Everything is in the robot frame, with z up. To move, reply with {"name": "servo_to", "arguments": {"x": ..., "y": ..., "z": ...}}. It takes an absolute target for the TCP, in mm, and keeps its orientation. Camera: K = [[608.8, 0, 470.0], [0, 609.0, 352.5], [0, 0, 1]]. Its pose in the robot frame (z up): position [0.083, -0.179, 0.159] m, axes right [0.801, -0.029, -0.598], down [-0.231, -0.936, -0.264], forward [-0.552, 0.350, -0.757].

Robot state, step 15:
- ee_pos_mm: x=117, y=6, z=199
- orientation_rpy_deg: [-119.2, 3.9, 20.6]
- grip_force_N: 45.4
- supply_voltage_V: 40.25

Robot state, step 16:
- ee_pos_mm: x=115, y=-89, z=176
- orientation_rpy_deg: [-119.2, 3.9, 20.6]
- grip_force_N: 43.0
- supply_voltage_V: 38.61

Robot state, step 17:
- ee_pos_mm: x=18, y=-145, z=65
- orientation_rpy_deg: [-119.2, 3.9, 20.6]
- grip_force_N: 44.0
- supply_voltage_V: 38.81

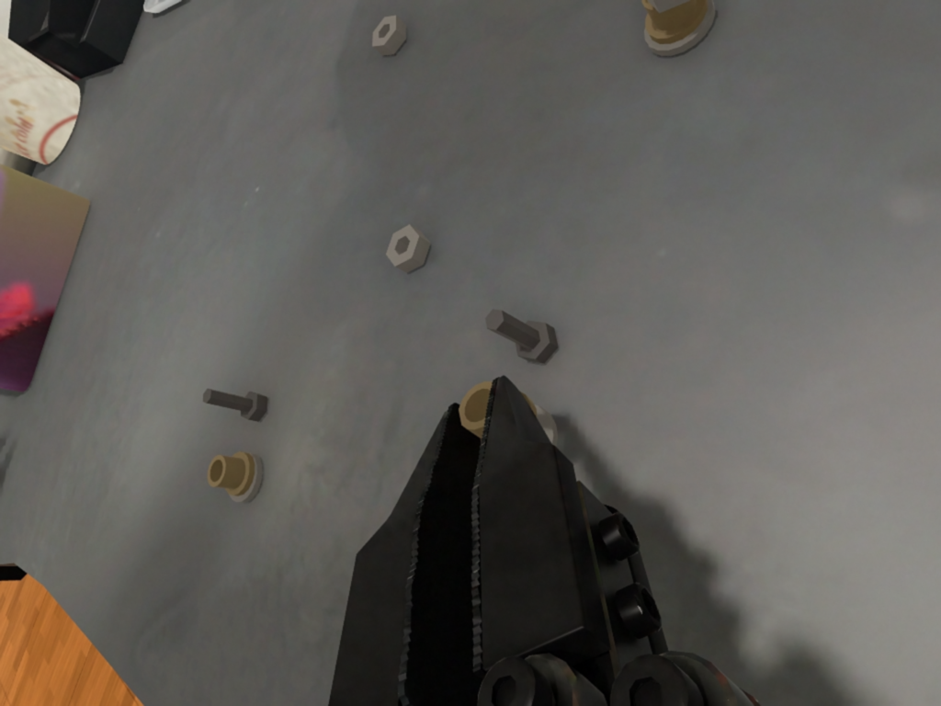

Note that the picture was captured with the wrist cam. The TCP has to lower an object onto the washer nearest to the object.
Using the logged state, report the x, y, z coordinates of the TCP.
x=18, y=-145, z=65
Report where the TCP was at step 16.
x=115, y=-89, z=176
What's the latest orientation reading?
[-119.2, 3.9, 20.6]
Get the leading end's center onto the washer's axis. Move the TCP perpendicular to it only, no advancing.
{"name": "servo_to", "arguments": {"x": 11, "y": -143, "z": 65}}
